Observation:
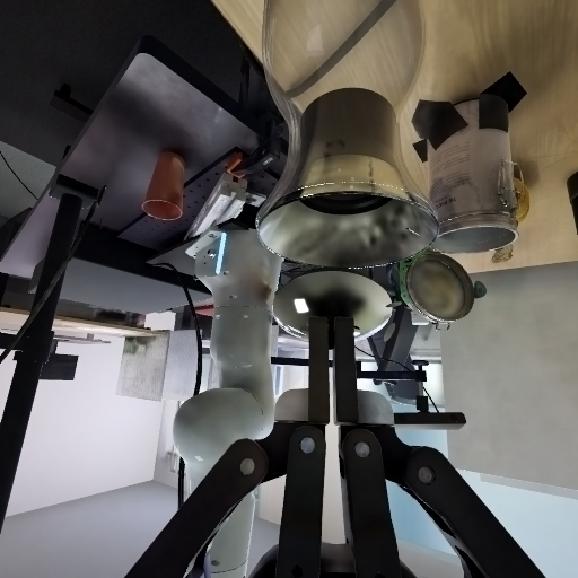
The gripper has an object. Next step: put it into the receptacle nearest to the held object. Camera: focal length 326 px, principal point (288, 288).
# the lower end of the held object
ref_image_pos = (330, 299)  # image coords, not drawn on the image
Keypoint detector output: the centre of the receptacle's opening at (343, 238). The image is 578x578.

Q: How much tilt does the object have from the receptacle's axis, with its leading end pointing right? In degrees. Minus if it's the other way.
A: -1.5
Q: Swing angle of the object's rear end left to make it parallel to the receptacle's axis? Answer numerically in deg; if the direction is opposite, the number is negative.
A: 1.5
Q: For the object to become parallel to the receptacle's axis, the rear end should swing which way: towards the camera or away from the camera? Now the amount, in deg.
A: 25.9° away
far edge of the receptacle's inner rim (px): (341, 266)
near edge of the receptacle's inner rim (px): (345, 193)
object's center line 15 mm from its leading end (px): (330, 327)
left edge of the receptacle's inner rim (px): (261, 239)
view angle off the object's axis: 50.7°
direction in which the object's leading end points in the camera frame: [0.08, -0.75, 0.65]
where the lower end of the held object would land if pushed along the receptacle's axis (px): (331, 238)
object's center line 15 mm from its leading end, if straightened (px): (330, 333)
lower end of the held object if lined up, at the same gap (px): (342, 300)
